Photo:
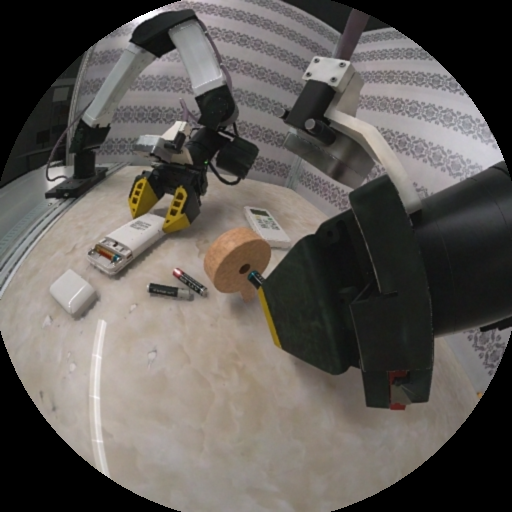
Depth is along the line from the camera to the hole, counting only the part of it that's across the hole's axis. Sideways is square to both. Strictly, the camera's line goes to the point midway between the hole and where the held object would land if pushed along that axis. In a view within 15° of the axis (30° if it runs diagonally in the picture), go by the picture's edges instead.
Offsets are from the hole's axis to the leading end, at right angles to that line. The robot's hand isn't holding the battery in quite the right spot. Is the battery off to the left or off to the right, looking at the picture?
It's off to the right.
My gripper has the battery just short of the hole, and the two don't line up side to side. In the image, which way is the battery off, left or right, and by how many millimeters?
Right, 1.2 mm
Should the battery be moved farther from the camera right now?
No
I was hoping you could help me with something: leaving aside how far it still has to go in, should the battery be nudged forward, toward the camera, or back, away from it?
forward
